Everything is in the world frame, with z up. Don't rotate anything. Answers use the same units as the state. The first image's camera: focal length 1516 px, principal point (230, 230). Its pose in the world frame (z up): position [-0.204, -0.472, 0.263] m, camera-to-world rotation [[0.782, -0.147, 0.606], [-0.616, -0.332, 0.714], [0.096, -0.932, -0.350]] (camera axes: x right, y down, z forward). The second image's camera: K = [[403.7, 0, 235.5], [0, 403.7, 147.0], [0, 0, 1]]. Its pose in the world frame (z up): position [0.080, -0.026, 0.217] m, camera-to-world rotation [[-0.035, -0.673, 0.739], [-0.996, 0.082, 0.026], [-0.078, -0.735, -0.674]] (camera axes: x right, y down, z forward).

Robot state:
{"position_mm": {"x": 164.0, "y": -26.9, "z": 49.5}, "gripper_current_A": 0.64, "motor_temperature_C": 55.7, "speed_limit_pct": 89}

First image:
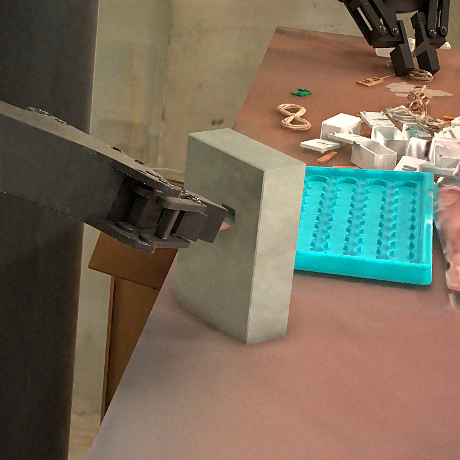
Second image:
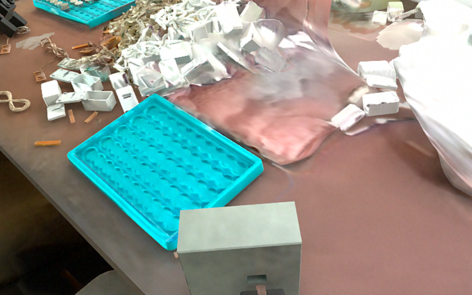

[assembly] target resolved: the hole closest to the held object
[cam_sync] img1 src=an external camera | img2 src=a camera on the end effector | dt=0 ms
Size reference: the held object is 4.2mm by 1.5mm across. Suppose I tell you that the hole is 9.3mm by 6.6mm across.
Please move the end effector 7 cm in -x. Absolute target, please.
{"x": 94.0, "y": -26.9, "z": 49.5}
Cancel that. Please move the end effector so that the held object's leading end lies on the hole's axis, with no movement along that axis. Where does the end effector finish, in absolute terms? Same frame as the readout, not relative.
{"x": 164.0, "y": -25.4, "z": 53.3}
